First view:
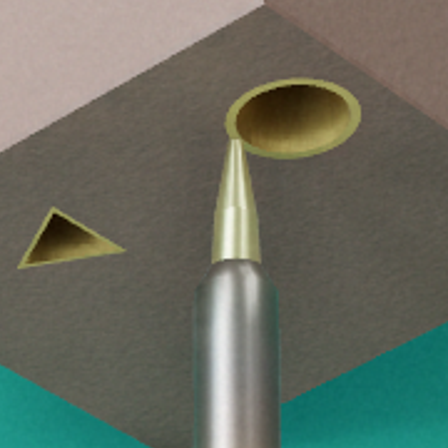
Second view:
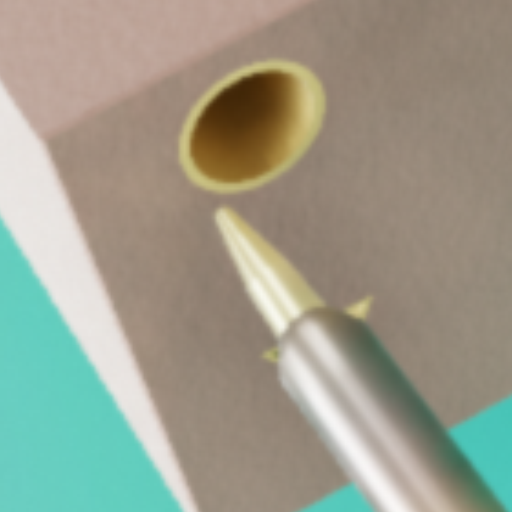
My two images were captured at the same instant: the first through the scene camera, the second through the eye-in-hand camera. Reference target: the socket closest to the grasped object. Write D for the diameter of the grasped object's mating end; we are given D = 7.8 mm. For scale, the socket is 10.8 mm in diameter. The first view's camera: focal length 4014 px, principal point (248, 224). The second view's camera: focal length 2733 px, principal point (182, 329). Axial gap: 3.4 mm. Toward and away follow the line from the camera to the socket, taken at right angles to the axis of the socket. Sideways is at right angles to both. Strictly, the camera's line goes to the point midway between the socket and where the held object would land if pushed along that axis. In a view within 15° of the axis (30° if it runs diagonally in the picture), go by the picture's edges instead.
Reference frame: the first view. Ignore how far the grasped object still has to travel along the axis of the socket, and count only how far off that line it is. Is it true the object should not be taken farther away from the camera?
No
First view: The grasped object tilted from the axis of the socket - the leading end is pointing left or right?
Right
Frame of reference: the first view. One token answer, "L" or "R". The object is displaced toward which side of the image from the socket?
L
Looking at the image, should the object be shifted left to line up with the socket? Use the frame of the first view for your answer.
No
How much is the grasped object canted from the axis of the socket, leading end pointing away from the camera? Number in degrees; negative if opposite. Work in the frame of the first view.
-6
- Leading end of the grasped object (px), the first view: (235, 138)
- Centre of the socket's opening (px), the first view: (293, 119)
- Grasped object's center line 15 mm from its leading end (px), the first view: (236, 282)
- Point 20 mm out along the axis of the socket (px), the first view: (312, 297)
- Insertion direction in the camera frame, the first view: [-0.08, -0.82, 0.56]
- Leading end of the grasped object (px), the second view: (219, 209)
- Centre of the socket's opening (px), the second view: (252, 127)
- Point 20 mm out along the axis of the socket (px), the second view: (370, 285)
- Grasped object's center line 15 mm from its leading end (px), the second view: (316, 341)
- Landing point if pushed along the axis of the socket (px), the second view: (200, 183)
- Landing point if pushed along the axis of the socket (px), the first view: (232, 108)
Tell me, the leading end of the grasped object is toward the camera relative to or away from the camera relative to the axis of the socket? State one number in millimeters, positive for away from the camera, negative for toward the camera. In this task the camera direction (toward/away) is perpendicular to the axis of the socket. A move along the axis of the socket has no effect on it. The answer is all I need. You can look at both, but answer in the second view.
1.7
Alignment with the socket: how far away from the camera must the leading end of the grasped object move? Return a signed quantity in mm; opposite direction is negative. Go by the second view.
-1.7
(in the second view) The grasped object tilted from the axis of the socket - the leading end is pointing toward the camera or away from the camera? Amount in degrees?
Toward, 8°
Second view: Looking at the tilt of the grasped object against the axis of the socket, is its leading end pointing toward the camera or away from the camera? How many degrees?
Toward, 8°
